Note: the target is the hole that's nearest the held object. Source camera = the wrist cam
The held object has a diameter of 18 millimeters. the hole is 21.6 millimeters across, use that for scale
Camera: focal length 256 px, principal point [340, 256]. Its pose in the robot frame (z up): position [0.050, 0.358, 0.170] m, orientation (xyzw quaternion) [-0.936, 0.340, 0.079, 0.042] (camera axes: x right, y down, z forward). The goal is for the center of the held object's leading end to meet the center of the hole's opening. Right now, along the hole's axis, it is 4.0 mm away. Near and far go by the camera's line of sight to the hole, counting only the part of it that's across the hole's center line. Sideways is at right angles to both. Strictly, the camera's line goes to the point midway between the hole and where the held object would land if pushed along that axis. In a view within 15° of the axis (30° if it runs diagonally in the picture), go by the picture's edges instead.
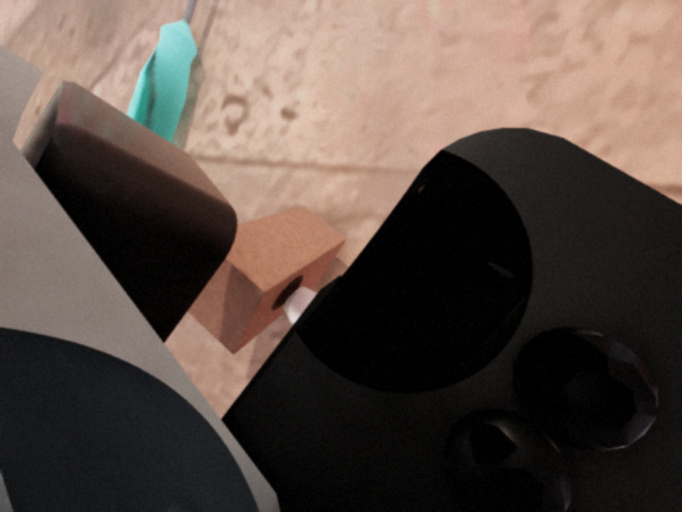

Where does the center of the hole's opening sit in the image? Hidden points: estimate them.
[288, 292]
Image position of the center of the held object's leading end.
[294, 298]
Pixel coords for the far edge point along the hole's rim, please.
[291, 295]
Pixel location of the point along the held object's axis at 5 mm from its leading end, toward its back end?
[301, 305]
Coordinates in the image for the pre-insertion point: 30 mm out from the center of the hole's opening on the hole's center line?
[337, 334]
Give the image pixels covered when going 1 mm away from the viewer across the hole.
0.5
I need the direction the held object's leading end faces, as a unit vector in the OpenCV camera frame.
[-0.75, -0.60, 0.28]
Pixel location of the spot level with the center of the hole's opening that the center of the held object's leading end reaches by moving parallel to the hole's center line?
[288, 292]
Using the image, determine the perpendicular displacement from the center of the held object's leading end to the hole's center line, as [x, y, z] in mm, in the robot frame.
[-0.1, 0.0, -0.1]
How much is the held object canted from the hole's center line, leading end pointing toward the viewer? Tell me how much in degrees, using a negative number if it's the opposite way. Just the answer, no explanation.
-7
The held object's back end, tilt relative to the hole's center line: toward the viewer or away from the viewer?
Toward
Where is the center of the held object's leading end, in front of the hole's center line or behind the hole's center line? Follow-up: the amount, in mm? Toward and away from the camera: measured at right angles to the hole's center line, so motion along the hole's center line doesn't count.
Can't tell exactly from this view: somewhere between 6.0 mm in front and 4.0 mm behind. I'd look again from closer, or from another side.
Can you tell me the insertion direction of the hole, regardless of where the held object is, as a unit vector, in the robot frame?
[-0.21, 0.98, 0.00]
